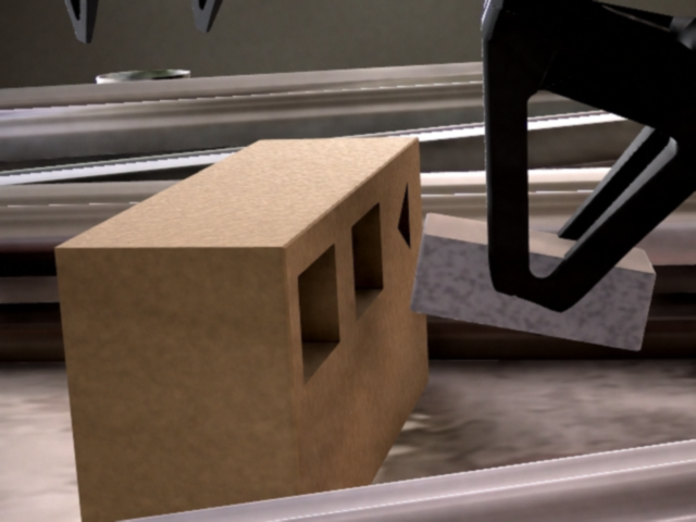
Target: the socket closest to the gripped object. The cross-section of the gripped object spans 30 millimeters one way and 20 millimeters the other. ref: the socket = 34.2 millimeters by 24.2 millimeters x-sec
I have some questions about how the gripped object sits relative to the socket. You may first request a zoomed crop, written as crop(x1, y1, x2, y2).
crop(240, 30, 670, 460)
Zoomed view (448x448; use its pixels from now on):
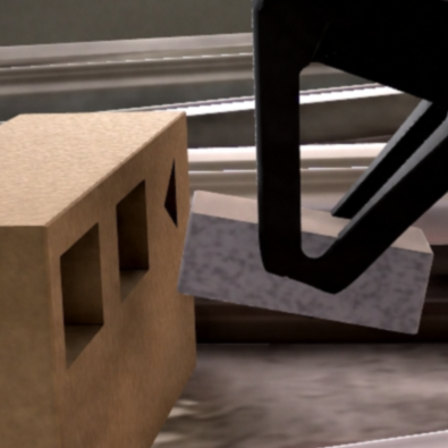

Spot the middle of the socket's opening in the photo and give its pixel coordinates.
(133, 238)

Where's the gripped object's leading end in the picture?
(185, 239)

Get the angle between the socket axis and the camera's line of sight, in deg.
78°

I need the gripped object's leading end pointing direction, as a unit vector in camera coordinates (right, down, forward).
[-0.98, -0.17, 0.06]

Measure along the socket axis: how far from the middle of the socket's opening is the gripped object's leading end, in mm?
13.2 mm

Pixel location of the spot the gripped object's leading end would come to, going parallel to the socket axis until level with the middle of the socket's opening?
(133, 239)

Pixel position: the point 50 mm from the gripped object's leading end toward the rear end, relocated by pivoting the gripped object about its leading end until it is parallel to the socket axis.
(391, 239)

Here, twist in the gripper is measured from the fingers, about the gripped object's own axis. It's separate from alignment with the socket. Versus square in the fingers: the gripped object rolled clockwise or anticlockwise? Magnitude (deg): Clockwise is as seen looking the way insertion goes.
clockwise, 1°

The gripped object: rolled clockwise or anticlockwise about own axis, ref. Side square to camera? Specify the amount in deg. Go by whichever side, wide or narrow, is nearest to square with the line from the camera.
anticlockwise, 13°

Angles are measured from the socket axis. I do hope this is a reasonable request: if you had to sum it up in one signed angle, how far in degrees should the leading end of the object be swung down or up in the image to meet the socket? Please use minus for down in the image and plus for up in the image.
-10°

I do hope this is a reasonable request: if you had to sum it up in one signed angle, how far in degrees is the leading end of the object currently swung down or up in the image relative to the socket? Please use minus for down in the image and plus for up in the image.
+10°

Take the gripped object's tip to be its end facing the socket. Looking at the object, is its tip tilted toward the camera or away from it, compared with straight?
toward

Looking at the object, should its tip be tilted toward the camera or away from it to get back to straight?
away

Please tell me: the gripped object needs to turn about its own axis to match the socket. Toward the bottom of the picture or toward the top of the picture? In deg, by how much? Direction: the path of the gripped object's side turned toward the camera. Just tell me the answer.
down, 1°
